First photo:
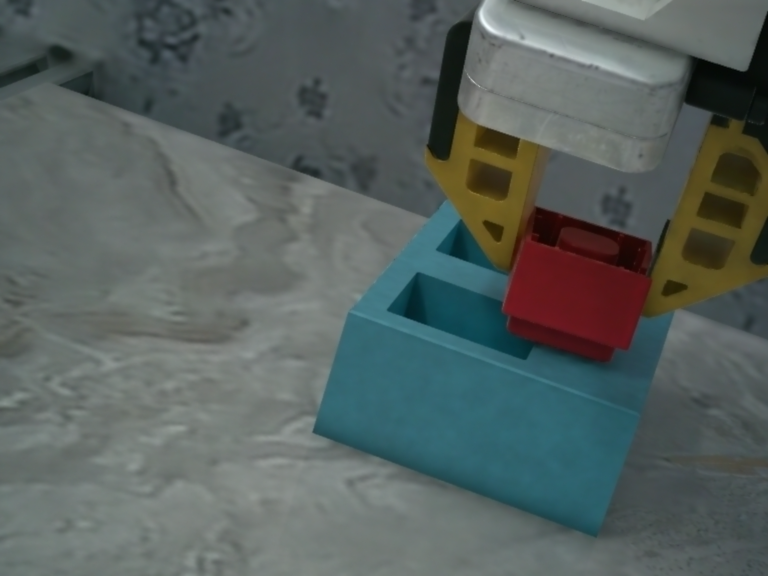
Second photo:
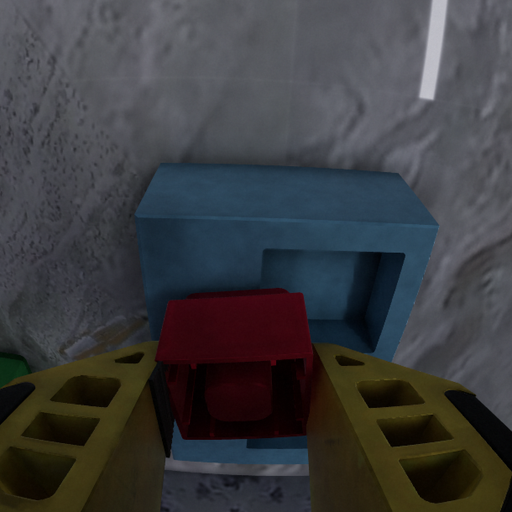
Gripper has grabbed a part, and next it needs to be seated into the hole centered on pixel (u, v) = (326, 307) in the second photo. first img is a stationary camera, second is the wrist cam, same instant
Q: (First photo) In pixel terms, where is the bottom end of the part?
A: [560, 331]
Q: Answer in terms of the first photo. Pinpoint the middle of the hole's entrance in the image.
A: [469, 314]
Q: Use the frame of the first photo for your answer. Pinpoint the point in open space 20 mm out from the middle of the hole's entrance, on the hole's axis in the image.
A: [493, 240]
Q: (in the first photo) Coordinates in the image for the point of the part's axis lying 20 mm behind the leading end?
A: [584, 257]
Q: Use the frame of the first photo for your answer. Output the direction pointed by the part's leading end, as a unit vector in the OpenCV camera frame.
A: [-0.27, 0.90, 0.33]
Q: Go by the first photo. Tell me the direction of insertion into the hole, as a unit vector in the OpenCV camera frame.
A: [-0.27, 0.90, 0.33]
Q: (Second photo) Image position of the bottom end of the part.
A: [241, 328]
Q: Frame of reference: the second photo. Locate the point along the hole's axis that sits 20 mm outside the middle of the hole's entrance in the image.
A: [338, 366]
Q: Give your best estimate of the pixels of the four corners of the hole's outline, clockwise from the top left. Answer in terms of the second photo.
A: [262, 248], [406, 252], [374, 353], [254, 352]
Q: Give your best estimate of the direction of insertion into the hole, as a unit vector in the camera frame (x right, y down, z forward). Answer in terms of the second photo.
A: [0.04, -0.54, 0.84]
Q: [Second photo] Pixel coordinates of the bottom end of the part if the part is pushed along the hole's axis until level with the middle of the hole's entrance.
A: [241, 324]
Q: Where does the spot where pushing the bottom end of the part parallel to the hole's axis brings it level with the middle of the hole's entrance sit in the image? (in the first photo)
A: [558, 336]
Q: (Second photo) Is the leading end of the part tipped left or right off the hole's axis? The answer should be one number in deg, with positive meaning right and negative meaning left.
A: 0
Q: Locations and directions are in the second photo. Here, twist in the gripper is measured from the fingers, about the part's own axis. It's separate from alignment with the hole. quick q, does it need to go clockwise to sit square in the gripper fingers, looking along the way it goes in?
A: yes
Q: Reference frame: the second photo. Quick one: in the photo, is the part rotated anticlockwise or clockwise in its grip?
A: It's rotated anticlockwise in its grip.
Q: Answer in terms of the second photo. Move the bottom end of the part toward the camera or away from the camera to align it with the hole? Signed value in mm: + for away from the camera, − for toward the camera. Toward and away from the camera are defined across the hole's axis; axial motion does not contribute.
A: -3
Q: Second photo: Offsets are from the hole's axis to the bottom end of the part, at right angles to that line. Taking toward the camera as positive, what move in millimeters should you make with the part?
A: 3 mm
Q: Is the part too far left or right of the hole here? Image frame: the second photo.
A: left
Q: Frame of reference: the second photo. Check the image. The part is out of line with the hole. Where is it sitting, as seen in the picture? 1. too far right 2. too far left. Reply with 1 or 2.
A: 2
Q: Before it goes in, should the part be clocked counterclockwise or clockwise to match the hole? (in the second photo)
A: clockwise
